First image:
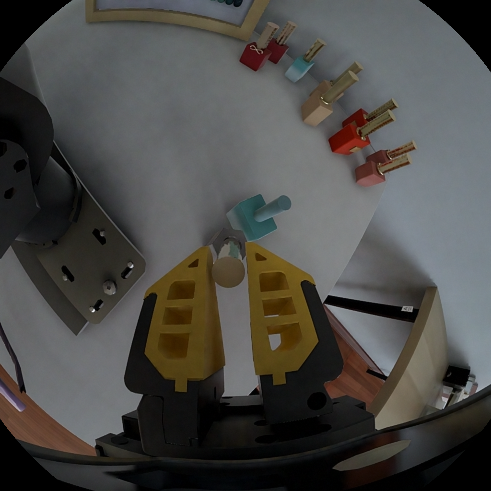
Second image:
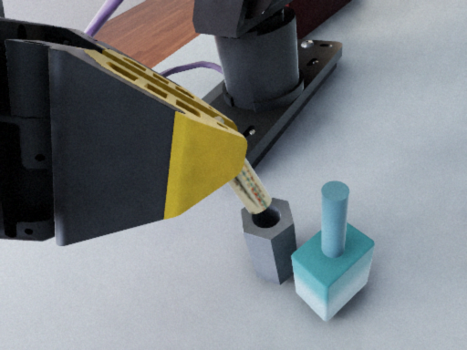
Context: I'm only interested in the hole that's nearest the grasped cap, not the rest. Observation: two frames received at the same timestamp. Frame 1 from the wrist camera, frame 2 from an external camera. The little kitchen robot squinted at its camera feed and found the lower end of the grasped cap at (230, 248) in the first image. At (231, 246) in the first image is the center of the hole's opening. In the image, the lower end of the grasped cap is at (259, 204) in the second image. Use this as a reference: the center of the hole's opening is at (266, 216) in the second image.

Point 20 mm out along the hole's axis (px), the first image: (241, 243)
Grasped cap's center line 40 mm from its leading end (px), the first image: (228, 269)
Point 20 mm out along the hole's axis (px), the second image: (260, 188)
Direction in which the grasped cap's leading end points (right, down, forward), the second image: [0.52, 0.74, 0.42]
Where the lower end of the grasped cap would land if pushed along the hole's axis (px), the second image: (261, 212)
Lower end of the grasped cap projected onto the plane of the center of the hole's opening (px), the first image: (227, 248)
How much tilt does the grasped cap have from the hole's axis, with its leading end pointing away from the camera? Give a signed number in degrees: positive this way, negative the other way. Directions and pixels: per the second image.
-16
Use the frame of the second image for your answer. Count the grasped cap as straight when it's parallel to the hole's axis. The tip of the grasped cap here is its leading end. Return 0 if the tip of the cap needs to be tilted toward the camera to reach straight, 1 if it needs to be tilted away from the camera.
1
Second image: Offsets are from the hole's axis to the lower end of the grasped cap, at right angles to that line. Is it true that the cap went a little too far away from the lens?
Yes
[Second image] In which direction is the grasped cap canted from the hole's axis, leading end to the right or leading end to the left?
Right
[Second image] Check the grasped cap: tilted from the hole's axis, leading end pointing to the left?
No
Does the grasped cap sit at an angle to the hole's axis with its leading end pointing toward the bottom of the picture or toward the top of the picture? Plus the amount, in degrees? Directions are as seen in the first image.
Up, 13°
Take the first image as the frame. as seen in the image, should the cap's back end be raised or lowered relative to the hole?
it should be raised.
